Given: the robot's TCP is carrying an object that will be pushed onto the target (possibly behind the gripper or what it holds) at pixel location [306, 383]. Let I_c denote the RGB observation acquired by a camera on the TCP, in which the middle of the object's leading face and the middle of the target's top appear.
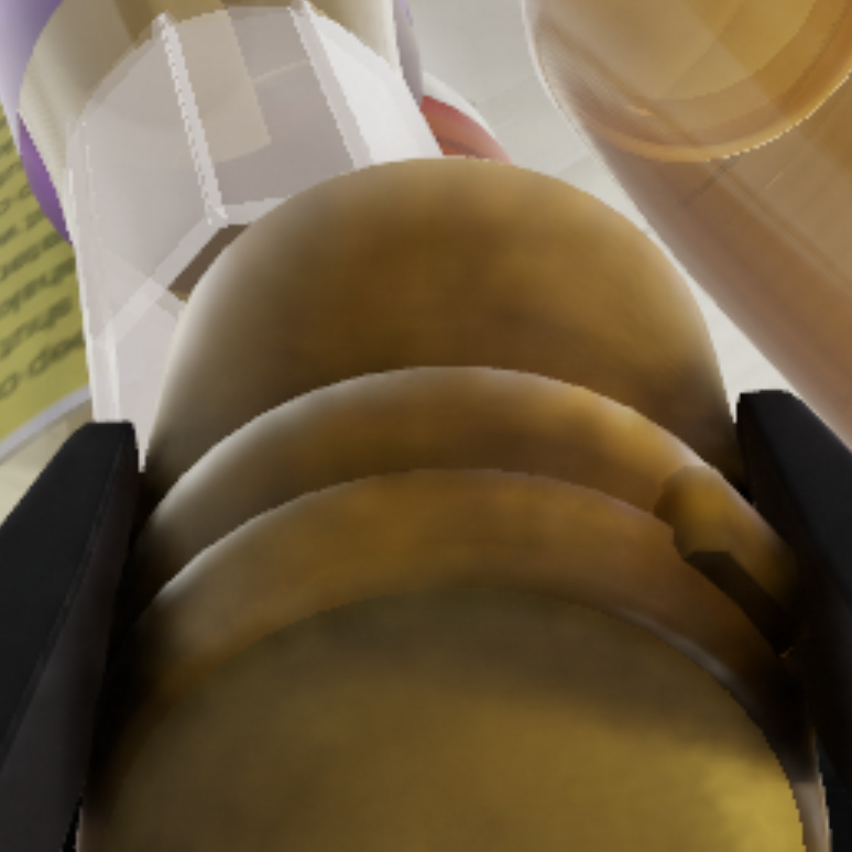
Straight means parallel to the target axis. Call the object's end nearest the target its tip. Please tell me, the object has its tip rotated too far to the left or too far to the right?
Too far to the right.

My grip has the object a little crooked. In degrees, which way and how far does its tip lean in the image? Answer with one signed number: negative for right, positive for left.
-13.0°

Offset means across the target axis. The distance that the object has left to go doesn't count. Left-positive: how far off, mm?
-8 mm

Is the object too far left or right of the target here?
right
